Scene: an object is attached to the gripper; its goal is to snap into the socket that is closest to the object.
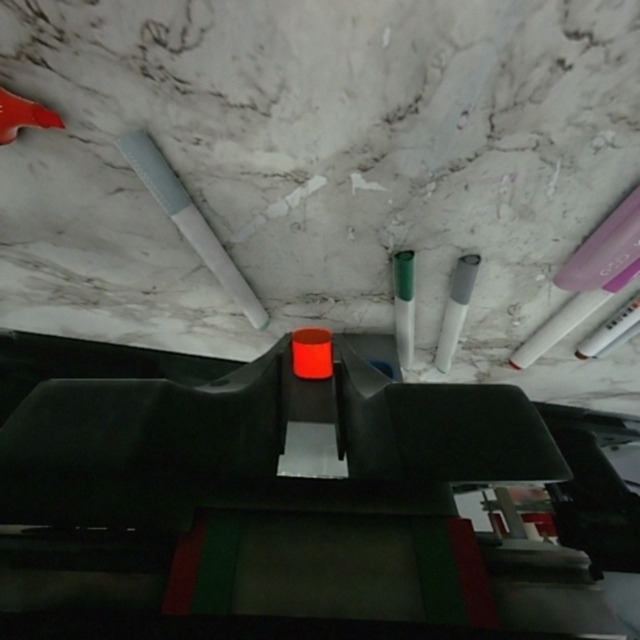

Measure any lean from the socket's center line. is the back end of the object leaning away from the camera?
yes

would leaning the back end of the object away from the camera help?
no

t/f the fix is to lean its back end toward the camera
true

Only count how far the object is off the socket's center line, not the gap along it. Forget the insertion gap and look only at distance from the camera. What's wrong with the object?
Too close to the camera.
